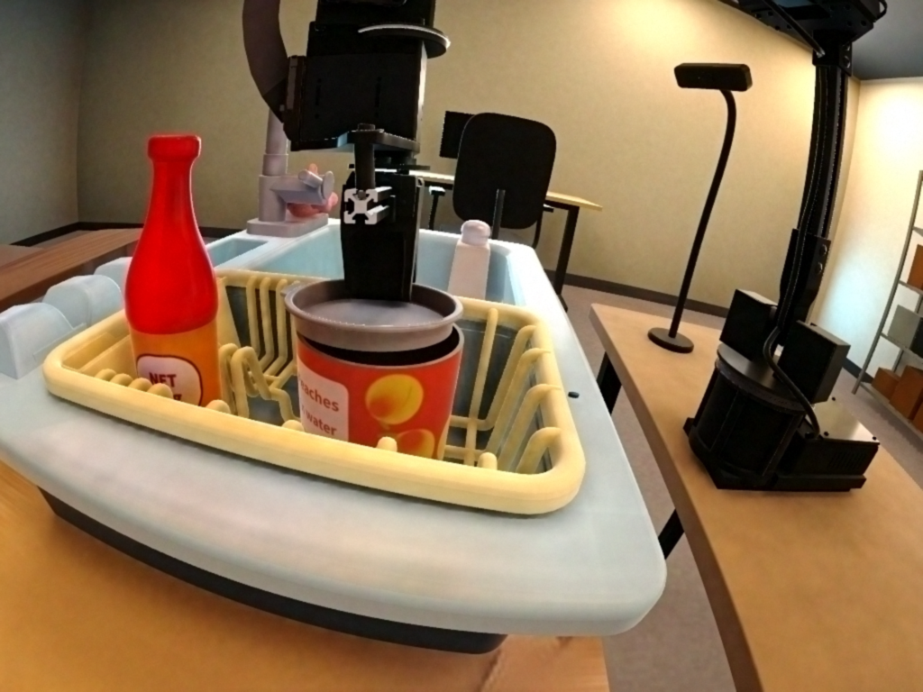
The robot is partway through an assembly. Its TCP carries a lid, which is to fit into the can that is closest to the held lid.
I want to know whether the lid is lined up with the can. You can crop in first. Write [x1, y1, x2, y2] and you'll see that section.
[230, 180, 580, 530]
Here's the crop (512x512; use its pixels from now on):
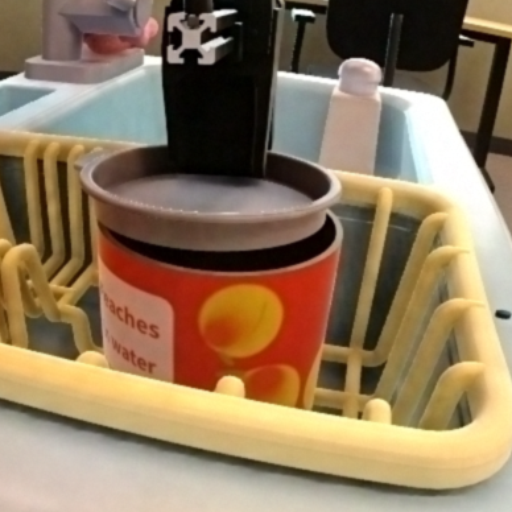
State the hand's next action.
Tilt the lid's top 4 degrees to the near side, pivoting on its bottom. Move the lid 3 mm right and 1 mm to the far side. Then push it straight in.
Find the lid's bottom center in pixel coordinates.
(209, 206)
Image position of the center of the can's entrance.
(220, 217)
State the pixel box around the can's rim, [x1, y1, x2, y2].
[104, 177, 337, 273]
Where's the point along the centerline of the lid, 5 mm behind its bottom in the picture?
(210, 187)
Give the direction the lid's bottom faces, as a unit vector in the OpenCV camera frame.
[-0.12, 0.93, 0.36]
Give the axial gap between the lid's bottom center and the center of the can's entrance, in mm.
3
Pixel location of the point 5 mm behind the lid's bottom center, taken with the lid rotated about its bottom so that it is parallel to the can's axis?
(210, 187)
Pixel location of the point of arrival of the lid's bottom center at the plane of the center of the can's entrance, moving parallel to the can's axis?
(208, 217)
